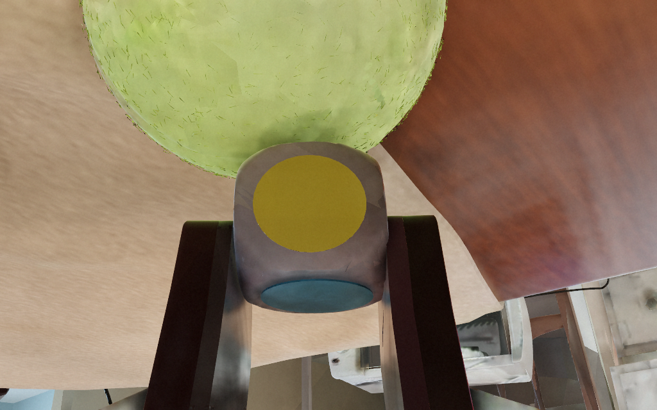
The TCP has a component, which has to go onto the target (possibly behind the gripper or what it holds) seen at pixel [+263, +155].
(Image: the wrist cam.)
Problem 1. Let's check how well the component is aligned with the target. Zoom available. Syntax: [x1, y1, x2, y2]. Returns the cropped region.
[130, 10, 450, 330]
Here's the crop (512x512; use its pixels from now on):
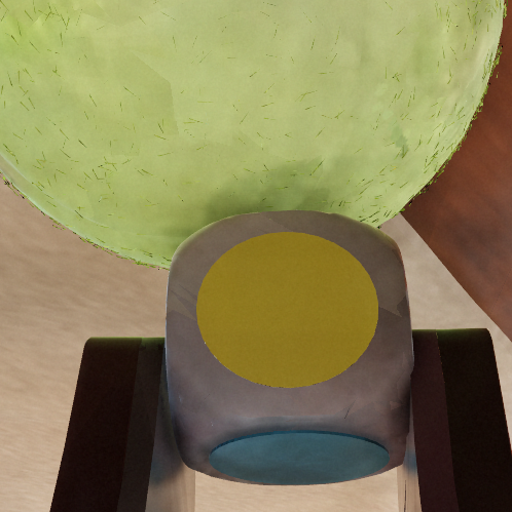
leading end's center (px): (289, 260)
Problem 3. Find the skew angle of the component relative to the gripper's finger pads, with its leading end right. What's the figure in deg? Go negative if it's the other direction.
-1.0
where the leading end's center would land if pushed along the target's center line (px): (288, 208)
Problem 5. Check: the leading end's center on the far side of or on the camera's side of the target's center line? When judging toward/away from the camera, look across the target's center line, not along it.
camera's side
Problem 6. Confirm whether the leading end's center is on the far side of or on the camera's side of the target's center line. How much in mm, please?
camera's side, 4.6 mm
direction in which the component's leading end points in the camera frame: [-0.03, -0.89, 0.45]
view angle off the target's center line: 57.6°
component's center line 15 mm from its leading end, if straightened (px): (291, 409)
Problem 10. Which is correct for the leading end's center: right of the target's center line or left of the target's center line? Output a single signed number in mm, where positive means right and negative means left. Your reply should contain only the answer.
7.3
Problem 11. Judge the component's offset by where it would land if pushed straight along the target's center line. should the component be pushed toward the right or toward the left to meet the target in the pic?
toward the left
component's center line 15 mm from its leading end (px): (291, 410)
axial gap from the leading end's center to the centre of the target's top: 5.9 mm
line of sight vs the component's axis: 60.1°
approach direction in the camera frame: [-0.03, -0.88, 0.47]
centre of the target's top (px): (214, 233)
